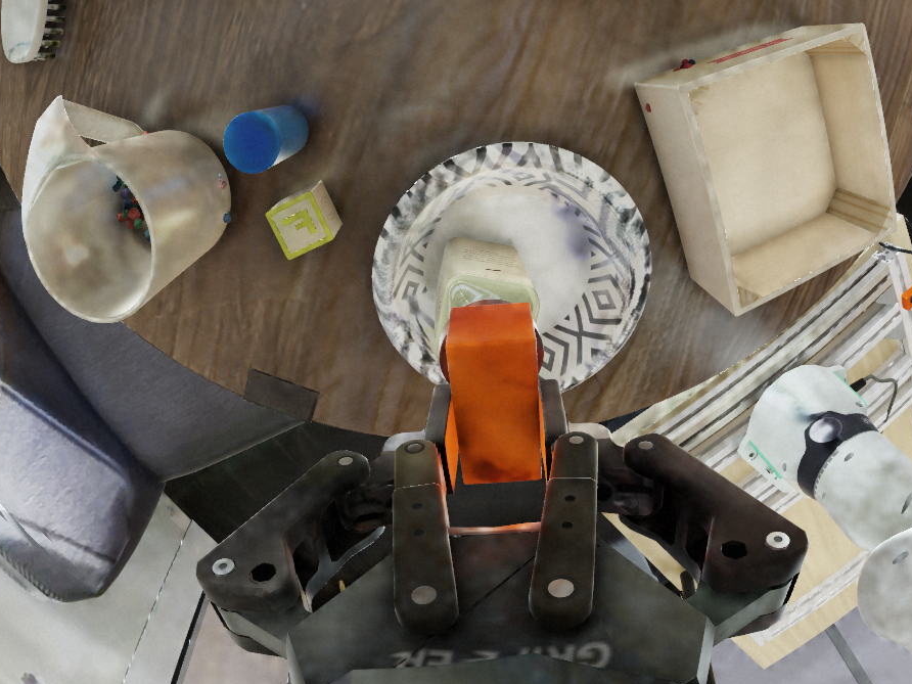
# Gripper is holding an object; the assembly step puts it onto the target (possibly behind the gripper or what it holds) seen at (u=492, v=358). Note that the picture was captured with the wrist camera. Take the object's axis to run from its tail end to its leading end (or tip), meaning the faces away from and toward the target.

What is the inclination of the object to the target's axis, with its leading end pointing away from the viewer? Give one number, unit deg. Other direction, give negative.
0
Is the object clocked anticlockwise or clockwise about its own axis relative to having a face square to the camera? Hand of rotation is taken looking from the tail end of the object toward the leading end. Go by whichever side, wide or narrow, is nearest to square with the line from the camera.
anticlockwise
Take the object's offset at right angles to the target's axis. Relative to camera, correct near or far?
Far
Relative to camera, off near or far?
Near
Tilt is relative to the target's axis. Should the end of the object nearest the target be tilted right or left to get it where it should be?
left
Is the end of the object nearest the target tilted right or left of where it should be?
right
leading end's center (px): [495, 374]
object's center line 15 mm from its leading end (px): [496, 396]
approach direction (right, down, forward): [-0.10, -0.29, 0.95]
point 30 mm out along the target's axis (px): [500, 397]
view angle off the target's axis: 29°
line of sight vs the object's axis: 32°
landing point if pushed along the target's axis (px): [491, 351]
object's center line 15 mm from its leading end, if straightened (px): [500, 395]
